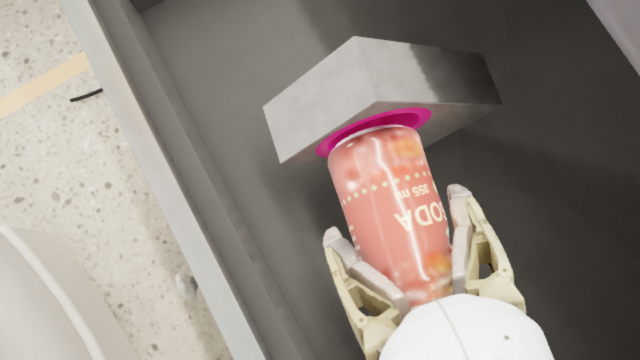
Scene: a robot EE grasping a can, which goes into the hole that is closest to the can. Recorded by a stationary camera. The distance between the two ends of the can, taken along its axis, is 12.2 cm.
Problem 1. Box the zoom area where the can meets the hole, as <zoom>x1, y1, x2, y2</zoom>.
<zoom>240, 80, 520, 360</zoom>
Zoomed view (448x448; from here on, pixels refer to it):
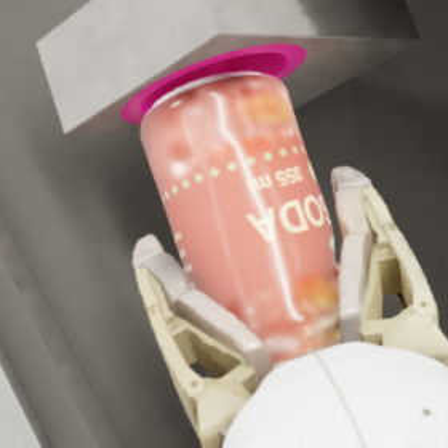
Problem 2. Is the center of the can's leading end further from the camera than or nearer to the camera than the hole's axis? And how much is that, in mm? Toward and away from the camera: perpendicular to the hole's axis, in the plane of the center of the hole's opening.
Can't tell exactly from this view: probably between 3.0 mm nearer and 8.0 mm further. A closer look or another angle would help.
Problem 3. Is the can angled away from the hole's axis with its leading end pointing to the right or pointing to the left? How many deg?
0°
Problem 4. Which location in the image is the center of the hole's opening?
(213, 85)
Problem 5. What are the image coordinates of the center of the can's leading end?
(206, 92)
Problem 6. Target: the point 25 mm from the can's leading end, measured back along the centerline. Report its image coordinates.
(224, 145)
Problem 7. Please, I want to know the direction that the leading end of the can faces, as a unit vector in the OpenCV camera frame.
[-0.30, -0.93, 0.22]
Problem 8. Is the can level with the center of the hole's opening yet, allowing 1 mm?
Yes
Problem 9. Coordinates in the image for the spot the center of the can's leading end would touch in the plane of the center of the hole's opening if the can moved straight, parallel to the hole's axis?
(206, 92)
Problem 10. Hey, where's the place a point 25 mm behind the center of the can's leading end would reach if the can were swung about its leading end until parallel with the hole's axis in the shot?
(225, 145)
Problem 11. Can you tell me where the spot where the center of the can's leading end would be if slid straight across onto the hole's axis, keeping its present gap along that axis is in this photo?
(213, 86)
